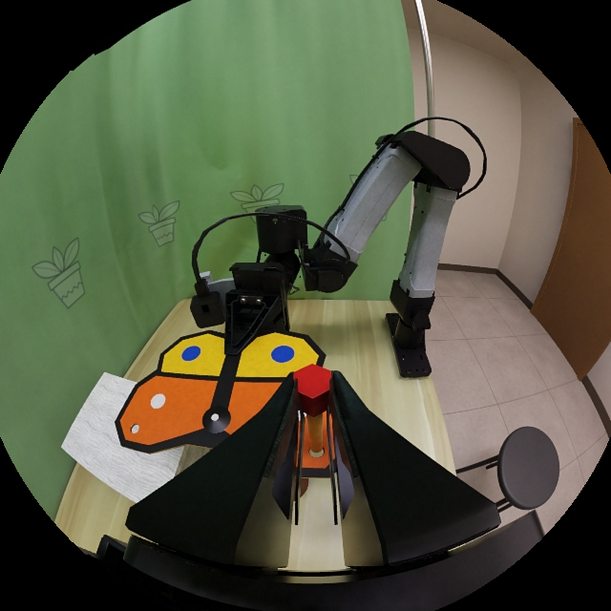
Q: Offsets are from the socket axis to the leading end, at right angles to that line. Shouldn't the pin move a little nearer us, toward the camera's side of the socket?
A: Yes
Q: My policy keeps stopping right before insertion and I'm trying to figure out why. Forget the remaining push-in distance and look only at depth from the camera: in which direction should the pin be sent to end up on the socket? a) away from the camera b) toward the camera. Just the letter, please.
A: b
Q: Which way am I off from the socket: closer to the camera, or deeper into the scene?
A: Deeper into the scene.
